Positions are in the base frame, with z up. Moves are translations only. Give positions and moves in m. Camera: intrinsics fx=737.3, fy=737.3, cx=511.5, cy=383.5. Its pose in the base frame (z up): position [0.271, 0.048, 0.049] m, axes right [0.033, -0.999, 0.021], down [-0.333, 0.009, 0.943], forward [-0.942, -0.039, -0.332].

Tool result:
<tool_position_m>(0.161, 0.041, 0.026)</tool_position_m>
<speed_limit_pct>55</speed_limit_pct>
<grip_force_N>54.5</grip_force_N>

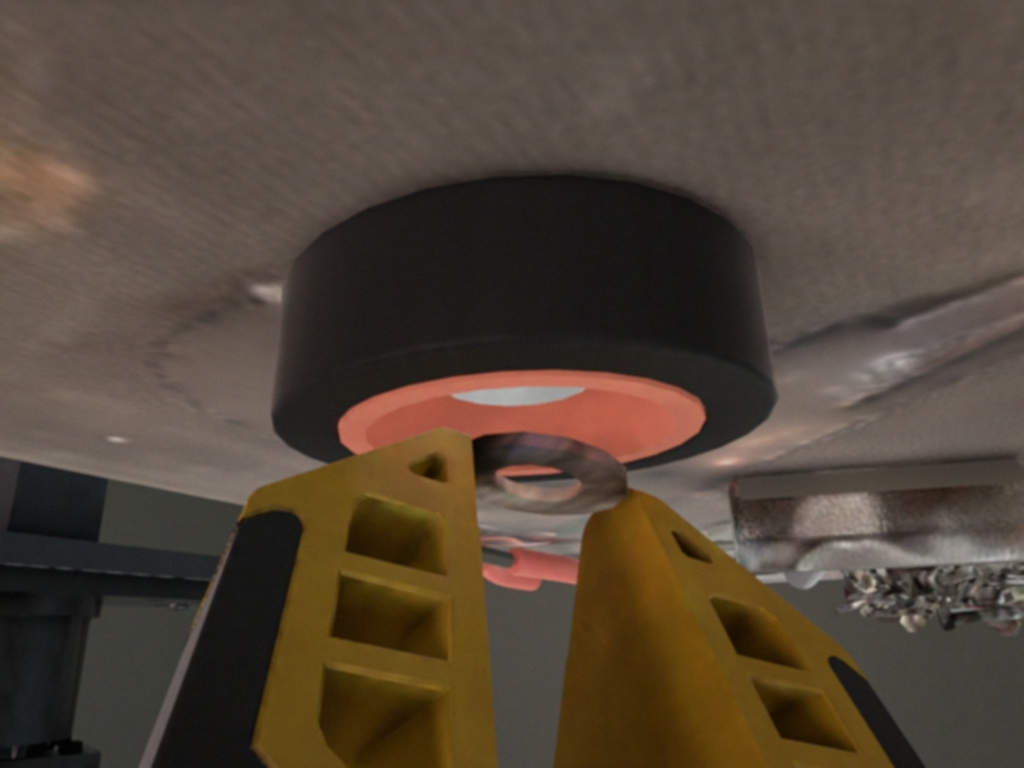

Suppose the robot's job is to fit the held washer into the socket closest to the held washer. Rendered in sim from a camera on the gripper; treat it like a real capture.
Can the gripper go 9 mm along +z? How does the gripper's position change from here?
(0.000, 0.000, 0.009)

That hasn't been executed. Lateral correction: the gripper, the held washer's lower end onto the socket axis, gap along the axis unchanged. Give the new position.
(0.166, 0.044, 0.026)

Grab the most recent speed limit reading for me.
55%
